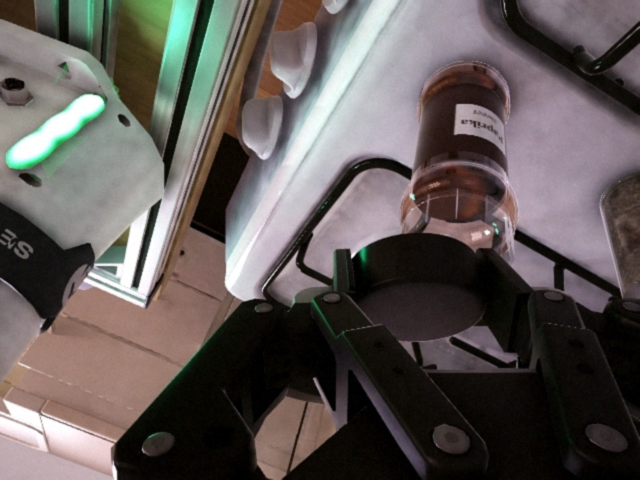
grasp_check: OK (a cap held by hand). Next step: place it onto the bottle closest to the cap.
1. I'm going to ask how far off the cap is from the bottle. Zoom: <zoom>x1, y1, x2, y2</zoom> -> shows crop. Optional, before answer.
<zoom>210, 110, 570, 470</zoom>
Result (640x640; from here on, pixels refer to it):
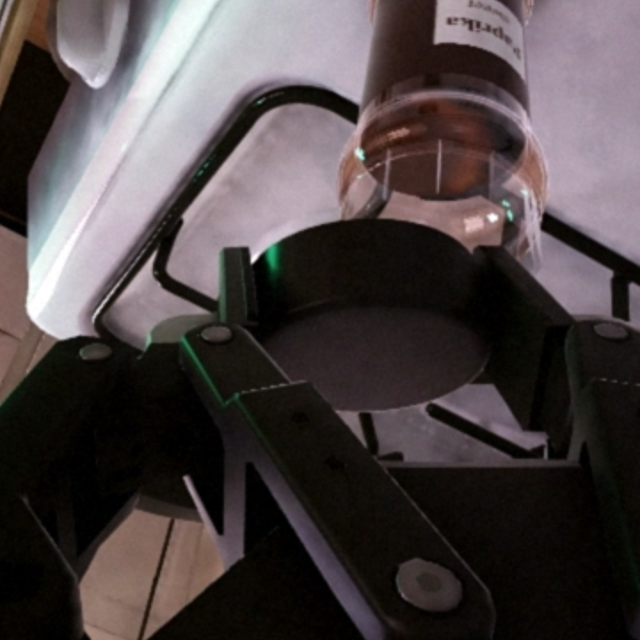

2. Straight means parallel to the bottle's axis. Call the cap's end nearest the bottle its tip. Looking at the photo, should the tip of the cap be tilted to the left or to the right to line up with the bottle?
To the right.

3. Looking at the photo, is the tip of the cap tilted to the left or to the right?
To the left.

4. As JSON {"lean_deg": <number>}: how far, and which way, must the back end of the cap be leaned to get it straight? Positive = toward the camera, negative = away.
{"lean_deg": 6}

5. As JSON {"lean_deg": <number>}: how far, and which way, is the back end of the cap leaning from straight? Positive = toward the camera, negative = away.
{"lean_deg": -6}
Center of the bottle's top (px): [434, 260]
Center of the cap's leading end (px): [358, 286]
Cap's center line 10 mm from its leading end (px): [362, 327]
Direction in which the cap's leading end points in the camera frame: [0.04, -0.80, 0.60]
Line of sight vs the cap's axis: 58 deg

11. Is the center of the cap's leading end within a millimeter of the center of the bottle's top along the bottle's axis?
No
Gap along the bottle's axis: 10.6 mm
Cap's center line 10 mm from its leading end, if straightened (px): [353, 324]
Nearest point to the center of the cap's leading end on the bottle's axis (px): [432, 297]
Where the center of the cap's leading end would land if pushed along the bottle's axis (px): [363, 250]
